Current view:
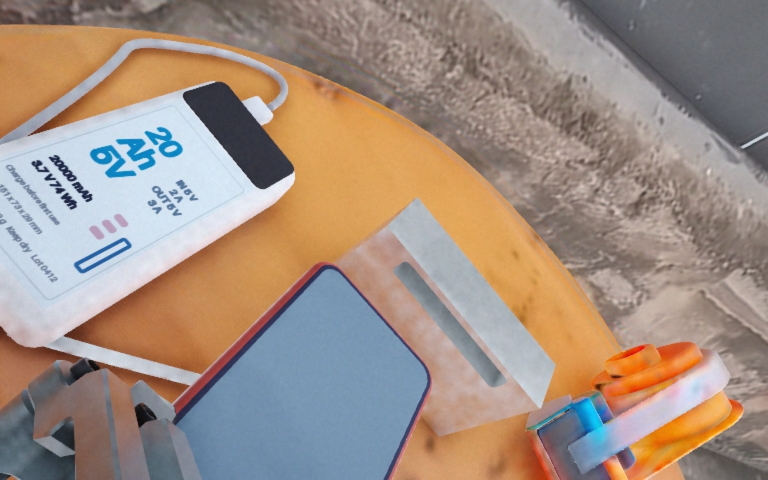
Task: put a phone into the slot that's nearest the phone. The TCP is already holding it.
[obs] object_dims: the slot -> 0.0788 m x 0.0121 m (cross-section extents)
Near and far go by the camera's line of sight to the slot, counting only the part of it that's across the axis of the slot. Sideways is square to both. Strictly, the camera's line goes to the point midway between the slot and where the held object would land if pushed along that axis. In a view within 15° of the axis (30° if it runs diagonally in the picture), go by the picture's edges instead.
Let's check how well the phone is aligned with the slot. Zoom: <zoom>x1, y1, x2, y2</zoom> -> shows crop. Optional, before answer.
<zoom>140, 70, 550, 480</zoom>
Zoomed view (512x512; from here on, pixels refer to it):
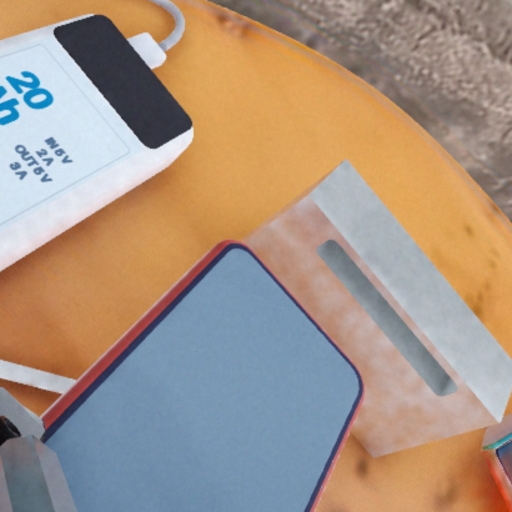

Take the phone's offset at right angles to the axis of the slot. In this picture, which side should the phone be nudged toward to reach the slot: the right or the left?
It should be nudged toward the right.

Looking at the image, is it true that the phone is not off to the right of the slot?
Yes

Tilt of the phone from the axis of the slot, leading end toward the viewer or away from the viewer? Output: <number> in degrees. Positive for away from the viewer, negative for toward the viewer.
6

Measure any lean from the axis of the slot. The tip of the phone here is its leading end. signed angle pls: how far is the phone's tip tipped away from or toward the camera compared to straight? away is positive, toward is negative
+6°

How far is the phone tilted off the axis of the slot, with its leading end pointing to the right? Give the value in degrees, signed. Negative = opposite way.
-4

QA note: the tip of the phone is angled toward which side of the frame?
Left
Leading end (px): (296, 311)
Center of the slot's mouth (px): (387, 319)
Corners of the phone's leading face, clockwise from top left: (229, 251), (245, 238), (364, 371), (345, 380)
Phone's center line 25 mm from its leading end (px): (268, 353)
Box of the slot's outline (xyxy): [313, 236, 461, 398]
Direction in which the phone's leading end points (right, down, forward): [0.38, -0.44, 0.81]
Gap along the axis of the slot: 23.8 mm
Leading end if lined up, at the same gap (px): (362, 358)
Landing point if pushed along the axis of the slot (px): (325, 276)
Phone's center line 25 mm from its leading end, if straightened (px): (261, 354)
